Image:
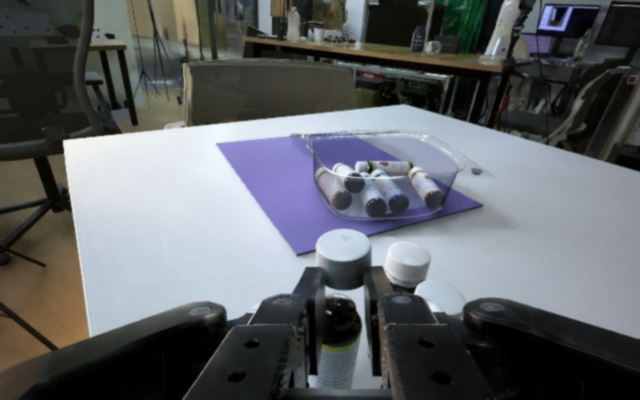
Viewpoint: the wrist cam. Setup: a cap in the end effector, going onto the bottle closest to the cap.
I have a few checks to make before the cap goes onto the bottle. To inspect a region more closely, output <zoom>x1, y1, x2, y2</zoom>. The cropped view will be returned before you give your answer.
<zoom>260, 230, 410, 380</zoom>
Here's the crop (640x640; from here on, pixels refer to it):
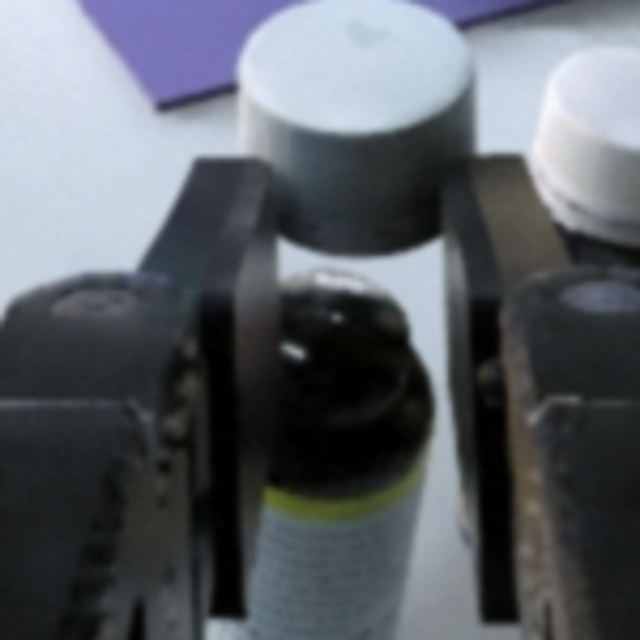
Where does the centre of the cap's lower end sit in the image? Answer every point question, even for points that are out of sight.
[359, 177]
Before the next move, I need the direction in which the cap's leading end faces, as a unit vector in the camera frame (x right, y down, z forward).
[0.06, 0.88, 0.48]
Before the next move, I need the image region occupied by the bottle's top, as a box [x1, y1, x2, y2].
[252, 269, 410, 390]
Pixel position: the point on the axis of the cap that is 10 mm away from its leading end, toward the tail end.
[356, 91]
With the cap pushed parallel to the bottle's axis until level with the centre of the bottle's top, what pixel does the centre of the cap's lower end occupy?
[338, 340]
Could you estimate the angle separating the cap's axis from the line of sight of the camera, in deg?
49
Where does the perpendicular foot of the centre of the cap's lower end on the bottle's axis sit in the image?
[352, 164]
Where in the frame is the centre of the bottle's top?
[331, 326]
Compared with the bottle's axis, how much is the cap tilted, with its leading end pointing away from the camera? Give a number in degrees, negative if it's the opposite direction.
1
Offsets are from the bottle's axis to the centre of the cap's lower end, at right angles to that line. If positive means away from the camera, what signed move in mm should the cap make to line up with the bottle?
+1.7 mm
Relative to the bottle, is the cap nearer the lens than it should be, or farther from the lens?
Nearer
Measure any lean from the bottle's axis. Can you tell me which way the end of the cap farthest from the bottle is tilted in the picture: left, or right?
Left
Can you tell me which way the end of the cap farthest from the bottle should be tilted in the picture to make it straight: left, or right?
Right
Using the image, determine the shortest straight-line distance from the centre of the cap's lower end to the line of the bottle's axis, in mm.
1.9
